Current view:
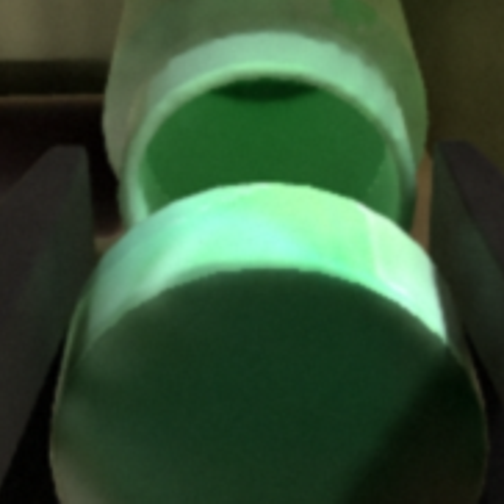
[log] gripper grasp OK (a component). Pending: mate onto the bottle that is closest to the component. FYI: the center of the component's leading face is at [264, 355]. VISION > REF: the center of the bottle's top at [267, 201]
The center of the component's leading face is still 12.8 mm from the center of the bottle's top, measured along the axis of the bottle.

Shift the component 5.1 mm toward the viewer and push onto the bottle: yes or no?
Yes. It's already straight, so go ahead.
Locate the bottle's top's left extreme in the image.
[115, 204]
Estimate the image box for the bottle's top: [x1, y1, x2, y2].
[116, 64, 417, 330]
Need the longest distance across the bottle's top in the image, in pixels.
302 px
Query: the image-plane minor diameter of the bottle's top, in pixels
264 px
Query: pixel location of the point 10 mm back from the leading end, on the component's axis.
[268, 449]
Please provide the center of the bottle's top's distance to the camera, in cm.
11.5 cm
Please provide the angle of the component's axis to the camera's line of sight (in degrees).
37 deg
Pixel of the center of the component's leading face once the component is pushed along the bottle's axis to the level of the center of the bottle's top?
[262, 255]
